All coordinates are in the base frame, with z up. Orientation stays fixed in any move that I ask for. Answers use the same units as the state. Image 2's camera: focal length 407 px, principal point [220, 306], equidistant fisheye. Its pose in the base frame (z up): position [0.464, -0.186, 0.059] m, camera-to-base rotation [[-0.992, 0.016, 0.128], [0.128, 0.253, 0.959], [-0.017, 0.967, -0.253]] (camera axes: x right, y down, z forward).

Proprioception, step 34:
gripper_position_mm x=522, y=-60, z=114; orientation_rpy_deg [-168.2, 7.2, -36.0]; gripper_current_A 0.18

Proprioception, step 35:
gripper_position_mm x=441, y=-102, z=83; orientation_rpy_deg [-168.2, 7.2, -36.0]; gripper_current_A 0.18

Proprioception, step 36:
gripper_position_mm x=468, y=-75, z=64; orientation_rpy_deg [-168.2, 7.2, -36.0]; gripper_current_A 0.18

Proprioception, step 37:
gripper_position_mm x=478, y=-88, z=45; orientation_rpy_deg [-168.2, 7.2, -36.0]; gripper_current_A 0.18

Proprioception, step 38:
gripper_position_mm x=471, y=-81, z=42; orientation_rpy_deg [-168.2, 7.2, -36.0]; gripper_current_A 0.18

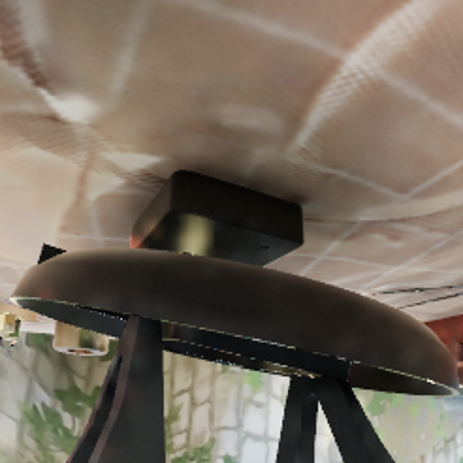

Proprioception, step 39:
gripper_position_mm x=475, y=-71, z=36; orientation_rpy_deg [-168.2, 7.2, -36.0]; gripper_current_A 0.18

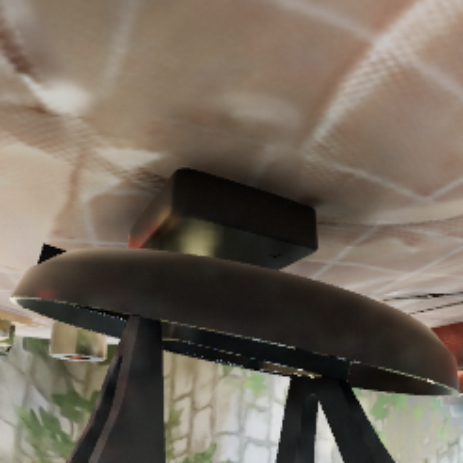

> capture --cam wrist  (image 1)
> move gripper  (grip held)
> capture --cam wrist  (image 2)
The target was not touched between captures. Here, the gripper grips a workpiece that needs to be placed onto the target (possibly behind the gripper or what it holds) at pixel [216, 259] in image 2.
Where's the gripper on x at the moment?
475
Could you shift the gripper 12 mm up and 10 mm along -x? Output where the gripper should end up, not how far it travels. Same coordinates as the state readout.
x=465, y=-71, z=48
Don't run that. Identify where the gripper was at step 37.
x=478, y=-88, z=45
